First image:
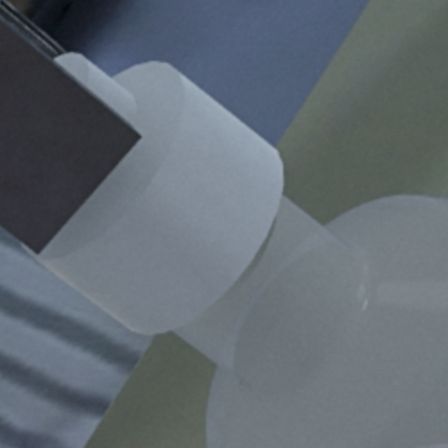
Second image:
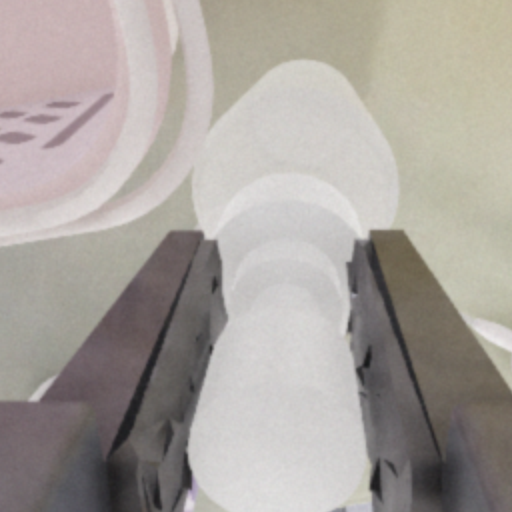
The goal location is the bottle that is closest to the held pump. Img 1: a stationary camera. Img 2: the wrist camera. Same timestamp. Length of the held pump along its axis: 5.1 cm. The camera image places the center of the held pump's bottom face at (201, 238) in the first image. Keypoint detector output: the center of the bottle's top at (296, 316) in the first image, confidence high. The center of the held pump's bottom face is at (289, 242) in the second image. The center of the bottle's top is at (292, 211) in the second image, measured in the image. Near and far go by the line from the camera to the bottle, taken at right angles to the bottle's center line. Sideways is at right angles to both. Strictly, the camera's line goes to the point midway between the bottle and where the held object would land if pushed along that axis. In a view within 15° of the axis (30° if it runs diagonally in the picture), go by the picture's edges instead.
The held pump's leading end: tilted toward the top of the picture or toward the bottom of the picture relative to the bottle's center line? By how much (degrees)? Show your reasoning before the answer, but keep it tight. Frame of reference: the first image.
Leading end at (201, 238)
10 mm back along its center line: (138, 185)
If it were straight, that would be at (136, 188)
The difference has a component of 3.5 px toward the top of the picture
At about 9.44 px/mm, that's 3.5 / 9.44 = 0.4 mm
Its back end leans asin(0.4 / 10) = 2° that way, so its leading end points toward the bottom of the picture
Final answer: Down, 2°
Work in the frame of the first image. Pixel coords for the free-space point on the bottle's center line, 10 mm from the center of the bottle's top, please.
(234, 268)
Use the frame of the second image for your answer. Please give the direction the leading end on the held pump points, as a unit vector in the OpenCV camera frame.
[0.05, -0.38, 0.92]
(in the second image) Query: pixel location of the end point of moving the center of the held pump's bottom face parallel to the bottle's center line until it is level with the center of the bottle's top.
(292, 213)
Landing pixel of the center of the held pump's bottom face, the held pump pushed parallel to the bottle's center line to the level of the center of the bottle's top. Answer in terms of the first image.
(299, 313)
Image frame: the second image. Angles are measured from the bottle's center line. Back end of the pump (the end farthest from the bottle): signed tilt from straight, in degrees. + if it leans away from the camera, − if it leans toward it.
2°
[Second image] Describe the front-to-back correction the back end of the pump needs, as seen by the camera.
Leaning toward the camera
